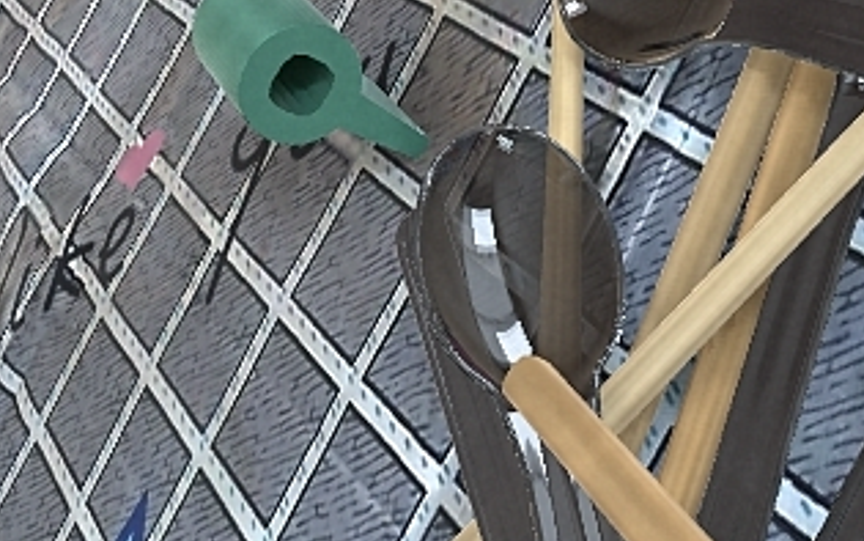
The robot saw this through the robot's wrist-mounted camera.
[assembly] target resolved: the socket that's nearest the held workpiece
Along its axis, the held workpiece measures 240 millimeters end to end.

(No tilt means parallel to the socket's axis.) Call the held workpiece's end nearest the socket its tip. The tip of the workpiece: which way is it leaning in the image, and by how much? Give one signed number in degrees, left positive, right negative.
-2°
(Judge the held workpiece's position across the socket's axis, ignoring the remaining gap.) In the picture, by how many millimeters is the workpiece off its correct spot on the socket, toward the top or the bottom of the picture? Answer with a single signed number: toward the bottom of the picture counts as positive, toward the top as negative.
-2.3 mm
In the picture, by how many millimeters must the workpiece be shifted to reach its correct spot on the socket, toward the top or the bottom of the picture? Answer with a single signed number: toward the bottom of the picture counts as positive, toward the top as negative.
+2.3 mm
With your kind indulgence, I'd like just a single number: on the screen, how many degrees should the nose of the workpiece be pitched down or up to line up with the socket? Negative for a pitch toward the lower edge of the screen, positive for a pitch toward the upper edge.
+4°
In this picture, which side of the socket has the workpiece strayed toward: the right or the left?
It has strayed toward the left.
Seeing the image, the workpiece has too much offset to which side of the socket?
The left
